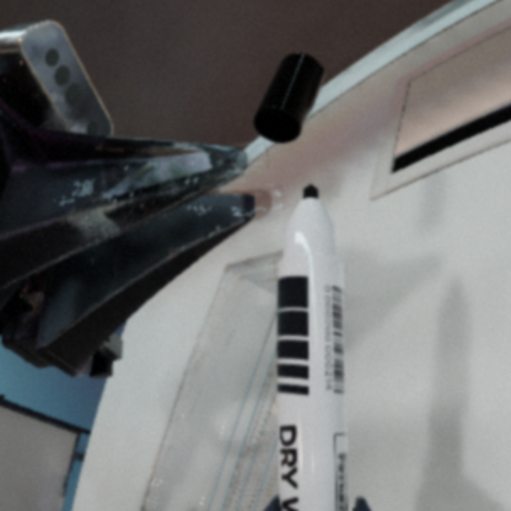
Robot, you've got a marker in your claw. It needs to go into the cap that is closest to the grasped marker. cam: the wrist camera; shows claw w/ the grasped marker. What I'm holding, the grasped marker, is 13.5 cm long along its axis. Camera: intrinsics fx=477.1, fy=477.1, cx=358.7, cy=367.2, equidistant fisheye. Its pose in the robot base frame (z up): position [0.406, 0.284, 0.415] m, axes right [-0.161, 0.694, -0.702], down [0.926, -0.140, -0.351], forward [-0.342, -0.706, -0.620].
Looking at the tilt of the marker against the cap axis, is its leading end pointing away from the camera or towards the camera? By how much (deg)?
Towards, 7 degrees
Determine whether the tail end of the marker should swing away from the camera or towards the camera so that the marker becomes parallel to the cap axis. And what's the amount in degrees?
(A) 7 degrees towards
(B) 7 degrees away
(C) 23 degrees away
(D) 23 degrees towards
A
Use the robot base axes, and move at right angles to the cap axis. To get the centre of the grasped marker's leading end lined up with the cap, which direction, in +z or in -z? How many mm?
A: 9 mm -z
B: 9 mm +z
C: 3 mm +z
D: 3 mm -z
B
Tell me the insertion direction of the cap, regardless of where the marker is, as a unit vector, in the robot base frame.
[-1.00, 0.00, 0.01]
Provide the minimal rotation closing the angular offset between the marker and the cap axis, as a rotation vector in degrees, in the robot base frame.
[0, -15, 0]
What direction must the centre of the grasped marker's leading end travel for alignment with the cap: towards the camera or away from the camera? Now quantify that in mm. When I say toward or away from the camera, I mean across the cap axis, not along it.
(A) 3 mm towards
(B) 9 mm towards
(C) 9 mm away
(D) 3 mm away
C
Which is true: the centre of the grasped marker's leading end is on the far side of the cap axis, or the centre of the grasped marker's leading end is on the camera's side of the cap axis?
Camera's side
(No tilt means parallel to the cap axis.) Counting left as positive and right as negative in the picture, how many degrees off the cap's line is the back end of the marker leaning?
-14°
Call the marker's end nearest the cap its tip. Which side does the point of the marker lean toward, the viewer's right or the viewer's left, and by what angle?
The viewer's left, 14°
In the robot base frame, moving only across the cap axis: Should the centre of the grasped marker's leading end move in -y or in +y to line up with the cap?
-y
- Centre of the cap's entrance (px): [277, 126]
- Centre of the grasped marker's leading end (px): [310, 183]
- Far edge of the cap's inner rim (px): [272, 140]
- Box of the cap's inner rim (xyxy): [255, 109, 299, 141]
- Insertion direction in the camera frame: [0.16, -0.93, 0.34]
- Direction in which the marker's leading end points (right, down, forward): [-0.03, -0.99, 0.16]
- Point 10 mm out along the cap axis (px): [268, 148]
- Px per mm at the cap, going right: 3.3
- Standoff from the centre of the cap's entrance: 26 mm
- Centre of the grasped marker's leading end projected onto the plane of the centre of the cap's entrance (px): [330, 120]
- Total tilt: 15 degrees
